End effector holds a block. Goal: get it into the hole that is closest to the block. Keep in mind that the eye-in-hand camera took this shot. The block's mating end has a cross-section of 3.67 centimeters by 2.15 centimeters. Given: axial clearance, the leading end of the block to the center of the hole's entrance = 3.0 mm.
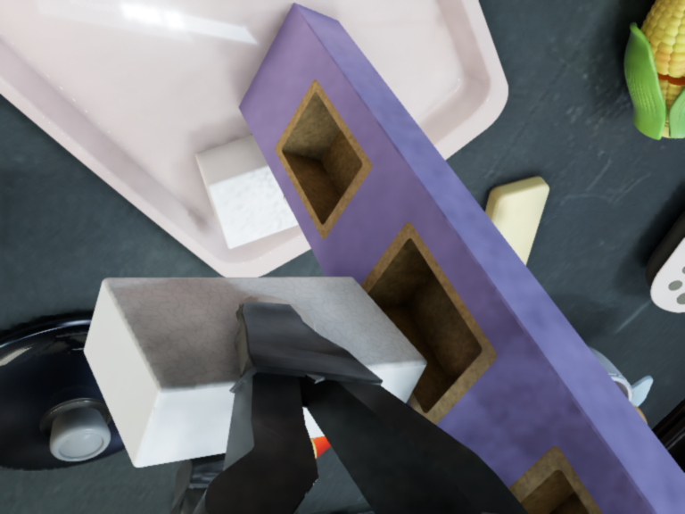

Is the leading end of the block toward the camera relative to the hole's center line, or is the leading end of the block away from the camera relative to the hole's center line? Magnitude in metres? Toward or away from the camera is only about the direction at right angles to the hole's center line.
Away, 0.0127 m

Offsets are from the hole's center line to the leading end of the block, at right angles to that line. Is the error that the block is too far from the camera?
Yes

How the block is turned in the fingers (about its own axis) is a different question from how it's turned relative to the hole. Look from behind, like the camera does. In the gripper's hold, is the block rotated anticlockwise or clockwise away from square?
It's rotated anticlockwise by 7 degrees.

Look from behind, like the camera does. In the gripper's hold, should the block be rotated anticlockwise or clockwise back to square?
It should be rotated clockwise by 7 degrees.

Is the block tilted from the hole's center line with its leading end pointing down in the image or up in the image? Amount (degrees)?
Up, 7 degrees

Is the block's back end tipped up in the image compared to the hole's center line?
No

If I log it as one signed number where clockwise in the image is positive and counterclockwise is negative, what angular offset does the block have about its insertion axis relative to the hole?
-9°

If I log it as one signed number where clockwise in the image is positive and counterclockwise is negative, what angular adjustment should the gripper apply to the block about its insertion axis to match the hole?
9°

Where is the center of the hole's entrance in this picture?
(417, 322)

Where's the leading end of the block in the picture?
(373, 347)

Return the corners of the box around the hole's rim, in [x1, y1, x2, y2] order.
[362, 236, 483, 415]

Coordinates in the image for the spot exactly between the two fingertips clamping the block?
(248, 346)

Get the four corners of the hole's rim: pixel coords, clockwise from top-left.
(409, 236), (483, 350), (425, 415), (362, 300)

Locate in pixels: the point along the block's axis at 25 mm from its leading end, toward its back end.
(296, 353)

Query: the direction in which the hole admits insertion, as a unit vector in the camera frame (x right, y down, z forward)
[0.78, 0.13, 0.61]

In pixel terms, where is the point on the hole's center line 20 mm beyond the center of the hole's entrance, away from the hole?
(357, 316)

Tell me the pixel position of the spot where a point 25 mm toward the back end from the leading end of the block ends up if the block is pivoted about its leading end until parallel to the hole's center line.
(297, 341)

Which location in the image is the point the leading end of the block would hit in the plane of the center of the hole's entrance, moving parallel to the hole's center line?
(382, 348)
